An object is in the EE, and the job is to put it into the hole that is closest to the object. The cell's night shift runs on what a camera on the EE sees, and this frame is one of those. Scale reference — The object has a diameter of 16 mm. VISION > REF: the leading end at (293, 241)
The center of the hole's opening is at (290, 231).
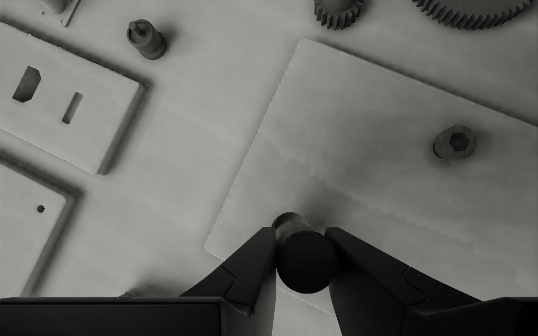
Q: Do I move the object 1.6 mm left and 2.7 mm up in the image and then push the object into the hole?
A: Not yet. Swing the object's rear end 7 degrees left, pivoting on its leading end. Then make that move, and push it straight in.

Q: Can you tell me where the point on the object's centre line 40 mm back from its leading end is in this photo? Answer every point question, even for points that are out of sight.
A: (303, 256)

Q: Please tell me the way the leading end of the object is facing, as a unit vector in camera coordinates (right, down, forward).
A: [0.00, 0.10, 1.00]

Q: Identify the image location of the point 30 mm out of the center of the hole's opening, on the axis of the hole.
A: (285, 239)

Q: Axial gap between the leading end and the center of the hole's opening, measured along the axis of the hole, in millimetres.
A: Can't tell exactly from nearly end-on: about 0 to 16 mm. A look from the side would settle it.

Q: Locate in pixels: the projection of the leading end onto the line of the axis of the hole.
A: (289, 234)

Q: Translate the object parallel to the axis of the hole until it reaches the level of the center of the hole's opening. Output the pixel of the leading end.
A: (294, 238)

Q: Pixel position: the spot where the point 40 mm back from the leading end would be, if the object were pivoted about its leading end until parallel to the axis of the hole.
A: (286, 256)
